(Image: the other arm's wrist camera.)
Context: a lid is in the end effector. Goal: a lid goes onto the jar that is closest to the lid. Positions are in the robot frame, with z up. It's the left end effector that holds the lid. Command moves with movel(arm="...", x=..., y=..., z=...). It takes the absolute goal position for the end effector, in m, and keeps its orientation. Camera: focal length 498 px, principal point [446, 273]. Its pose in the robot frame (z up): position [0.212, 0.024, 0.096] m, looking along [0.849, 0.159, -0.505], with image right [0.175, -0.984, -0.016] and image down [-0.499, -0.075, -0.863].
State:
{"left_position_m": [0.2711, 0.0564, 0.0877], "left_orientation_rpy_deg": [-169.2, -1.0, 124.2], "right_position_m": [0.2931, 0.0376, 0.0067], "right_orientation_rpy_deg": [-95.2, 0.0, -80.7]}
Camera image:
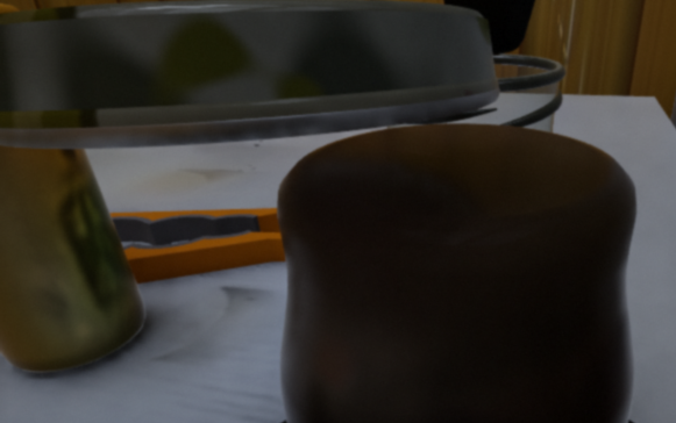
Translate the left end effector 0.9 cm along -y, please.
movel(arm="left", x=0.2711, y=0.0474, z=0.0877)
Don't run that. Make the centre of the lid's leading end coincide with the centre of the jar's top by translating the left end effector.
movel(arm="left", x=0.2824, y=0.0343, z=0.0787)
